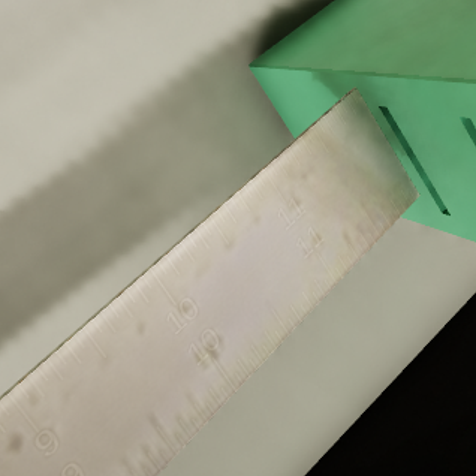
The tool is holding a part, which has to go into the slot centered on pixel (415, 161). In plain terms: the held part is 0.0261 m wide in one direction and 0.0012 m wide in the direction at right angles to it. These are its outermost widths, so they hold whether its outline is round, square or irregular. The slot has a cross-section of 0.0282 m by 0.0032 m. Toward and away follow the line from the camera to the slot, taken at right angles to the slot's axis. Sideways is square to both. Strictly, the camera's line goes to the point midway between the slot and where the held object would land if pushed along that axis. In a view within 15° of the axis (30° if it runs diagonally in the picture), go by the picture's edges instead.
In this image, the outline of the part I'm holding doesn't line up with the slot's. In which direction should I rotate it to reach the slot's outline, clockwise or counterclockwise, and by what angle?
Clockwise, 2°.

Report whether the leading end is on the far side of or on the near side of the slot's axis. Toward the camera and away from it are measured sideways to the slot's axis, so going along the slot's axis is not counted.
Near side

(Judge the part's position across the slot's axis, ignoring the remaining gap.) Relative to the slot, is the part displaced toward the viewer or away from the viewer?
Toward the viewer

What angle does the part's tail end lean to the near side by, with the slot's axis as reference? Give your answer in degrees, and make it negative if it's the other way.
10

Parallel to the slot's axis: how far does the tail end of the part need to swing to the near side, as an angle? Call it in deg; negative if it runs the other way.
-10

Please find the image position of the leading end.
[387, 142]

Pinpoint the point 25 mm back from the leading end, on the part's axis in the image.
[301, 225]

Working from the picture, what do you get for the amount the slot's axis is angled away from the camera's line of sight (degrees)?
68

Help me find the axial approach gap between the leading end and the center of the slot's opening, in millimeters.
4.4

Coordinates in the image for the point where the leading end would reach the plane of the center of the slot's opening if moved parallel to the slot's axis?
[403, 128]

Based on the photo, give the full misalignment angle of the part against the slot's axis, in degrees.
10
